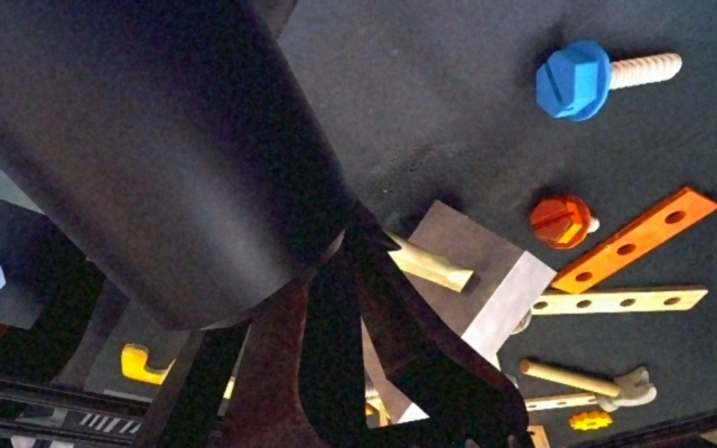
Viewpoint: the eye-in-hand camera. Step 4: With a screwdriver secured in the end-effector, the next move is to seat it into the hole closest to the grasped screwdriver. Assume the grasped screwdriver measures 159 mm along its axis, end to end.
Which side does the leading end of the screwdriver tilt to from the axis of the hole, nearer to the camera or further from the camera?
further
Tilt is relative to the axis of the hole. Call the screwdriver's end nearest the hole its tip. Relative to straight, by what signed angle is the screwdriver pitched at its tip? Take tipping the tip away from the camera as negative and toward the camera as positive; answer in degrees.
-11°
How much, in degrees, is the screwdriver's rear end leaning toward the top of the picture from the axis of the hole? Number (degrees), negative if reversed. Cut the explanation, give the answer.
-5
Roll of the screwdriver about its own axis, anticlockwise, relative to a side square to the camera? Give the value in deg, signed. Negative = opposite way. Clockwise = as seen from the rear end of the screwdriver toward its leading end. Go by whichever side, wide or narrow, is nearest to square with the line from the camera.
-13
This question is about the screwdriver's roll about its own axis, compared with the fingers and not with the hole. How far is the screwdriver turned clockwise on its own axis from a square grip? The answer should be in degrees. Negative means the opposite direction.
-30
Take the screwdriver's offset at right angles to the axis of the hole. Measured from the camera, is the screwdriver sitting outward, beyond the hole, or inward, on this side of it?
Inward
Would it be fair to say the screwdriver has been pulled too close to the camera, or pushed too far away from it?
pulled
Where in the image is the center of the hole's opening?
[468, 282]
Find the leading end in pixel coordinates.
[464, 280]
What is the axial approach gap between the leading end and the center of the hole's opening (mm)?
10.5 mm
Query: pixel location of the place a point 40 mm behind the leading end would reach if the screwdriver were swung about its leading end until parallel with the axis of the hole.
[402, 244]
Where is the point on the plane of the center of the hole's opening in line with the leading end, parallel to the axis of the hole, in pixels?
[478, 288]
